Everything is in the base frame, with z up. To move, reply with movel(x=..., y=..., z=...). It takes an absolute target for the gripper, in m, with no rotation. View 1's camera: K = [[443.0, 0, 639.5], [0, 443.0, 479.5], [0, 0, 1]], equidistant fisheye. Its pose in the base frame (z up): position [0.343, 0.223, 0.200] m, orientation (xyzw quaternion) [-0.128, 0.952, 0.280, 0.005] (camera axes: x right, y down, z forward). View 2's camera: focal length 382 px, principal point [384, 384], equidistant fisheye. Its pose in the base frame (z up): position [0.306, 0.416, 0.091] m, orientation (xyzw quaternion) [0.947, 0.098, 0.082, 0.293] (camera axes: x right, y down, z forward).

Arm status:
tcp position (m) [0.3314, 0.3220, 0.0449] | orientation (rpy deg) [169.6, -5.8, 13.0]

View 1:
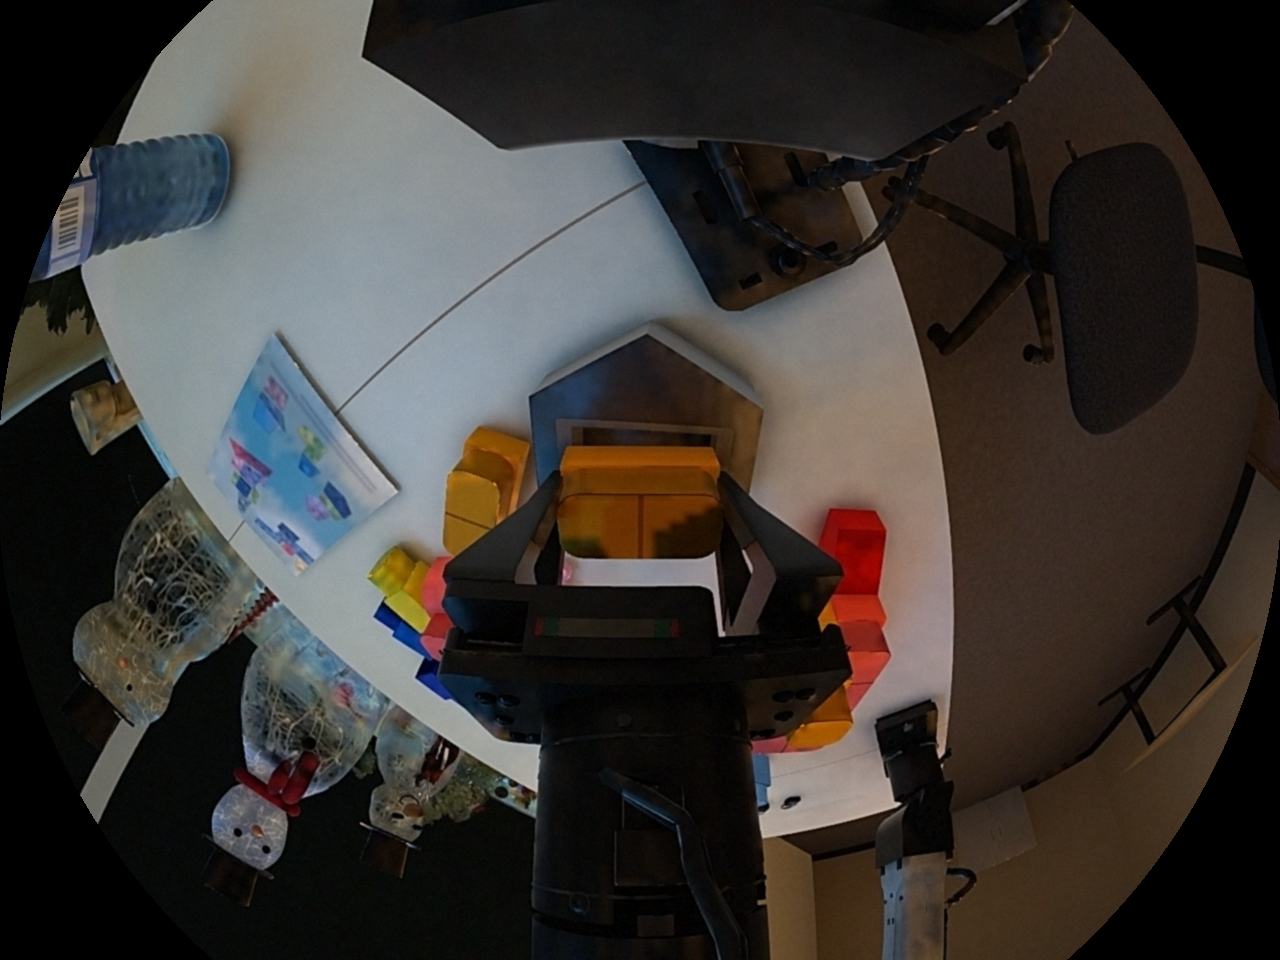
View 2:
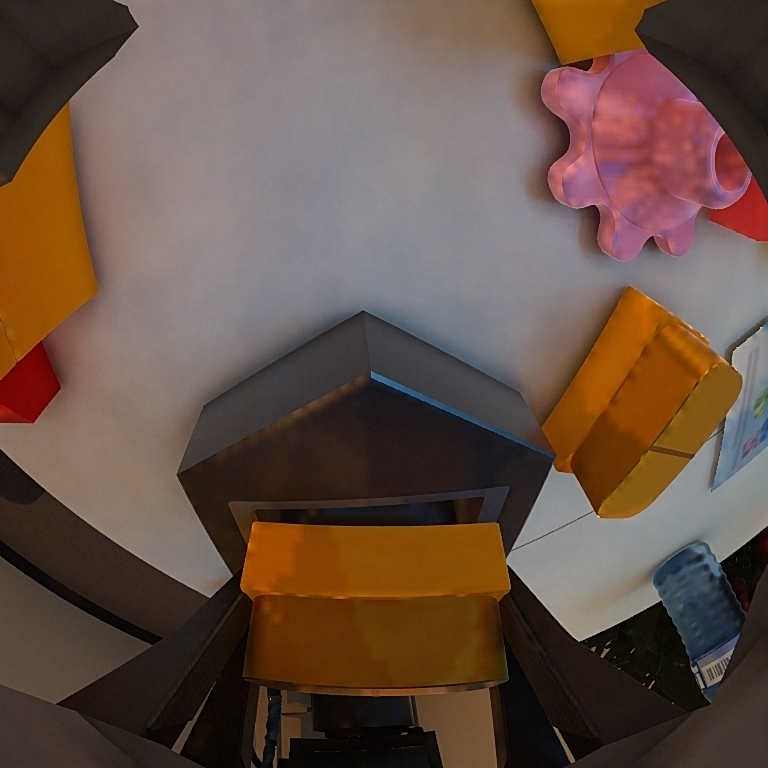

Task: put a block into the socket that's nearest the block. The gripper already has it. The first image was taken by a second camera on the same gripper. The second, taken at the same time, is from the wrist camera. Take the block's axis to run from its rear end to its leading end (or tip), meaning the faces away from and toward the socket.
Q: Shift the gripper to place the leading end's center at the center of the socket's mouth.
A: movel(x=0.3316, y=0.3180, z=0.0376)

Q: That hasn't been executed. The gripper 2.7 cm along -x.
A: movel(x=0.3044, y=0.3220, z=0.0449)
